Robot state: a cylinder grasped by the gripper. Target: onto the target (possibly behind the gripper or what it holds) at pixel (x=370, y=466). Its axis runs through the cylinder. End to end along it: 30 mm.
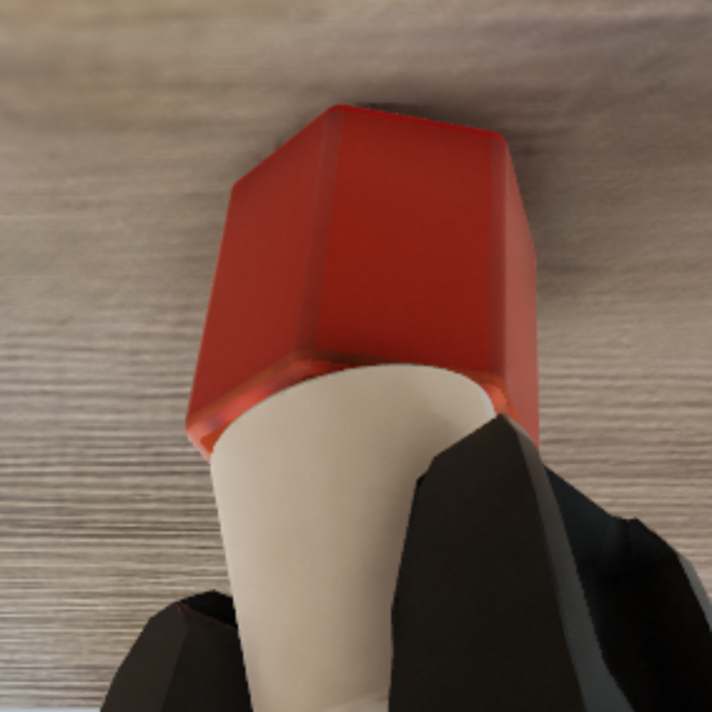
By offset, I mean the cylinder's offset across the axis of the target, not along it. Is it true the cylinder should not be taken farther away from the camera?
No

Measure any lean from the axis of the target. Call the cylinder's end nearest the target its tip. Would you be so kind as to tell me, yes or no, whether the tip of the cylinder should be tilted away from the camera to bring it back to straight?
Yes

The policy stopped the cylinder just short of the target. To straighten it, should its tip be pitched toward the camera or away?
Its tip should be pitched away from the camera.

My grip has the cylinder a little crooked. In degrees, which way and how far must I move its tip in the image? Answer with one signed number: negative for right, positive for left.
-16.4°

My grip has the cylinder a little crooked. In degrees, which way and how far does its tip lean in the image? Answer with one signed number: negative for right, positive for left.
16.4°

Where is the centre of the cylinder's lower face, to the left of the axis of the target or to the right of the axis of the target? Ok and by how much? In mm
Left, 1.9 mm

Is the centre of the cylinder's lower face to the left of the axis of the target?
Yes

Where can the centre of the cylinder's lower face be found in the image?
[354, 441]

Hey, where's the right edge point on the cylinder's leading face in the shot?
[490, 418]

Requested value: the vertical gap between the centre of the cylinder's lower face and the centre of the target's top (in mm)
6.6 mm

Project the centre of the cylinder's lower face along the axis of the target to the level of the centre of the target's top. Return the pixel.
[359, 388]

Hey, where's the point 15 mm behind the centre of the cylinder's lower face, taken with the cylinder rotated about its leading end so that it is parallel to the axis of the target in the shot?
[342, 574]

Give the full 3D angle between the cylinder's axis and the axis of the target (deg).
17.0°
